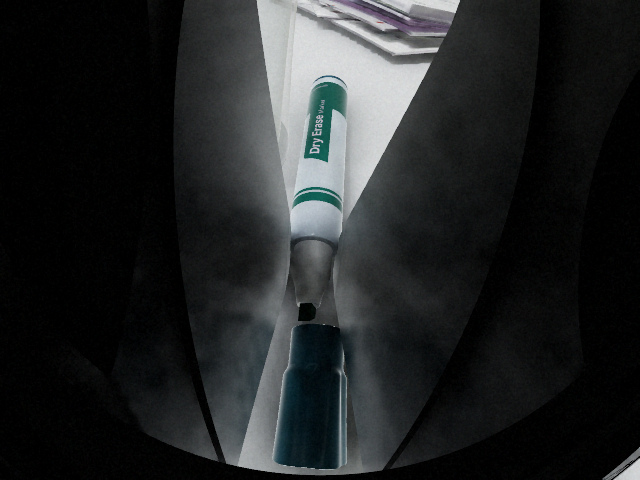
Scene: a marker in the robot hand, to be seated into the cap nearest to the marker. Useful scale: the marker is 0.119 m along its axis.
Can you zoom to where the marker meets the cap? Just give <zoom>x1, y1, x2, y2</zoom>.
<zoom>210, 210, 360, 360</zoom>
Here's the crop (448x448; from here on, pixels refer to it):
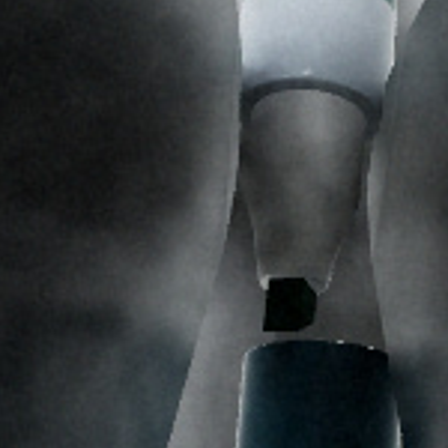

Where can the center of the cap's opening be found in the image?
[322, 361]

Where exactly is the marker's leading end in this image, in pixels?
[285, 336]

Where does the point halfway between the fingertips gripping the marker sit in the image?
[301, 131]

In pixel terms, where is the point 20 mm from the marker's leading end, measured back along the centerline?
[304, 143]

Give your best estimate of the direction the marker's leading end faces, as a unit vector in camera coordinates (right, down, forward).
[-0.07, 0.84, -0.54]

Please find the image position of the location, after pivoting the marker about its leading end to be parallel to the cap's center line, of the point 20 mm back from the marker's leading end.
[301, 143]

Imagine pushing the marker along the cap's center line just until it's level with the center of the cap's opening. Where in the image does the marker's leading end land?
[283, 359]
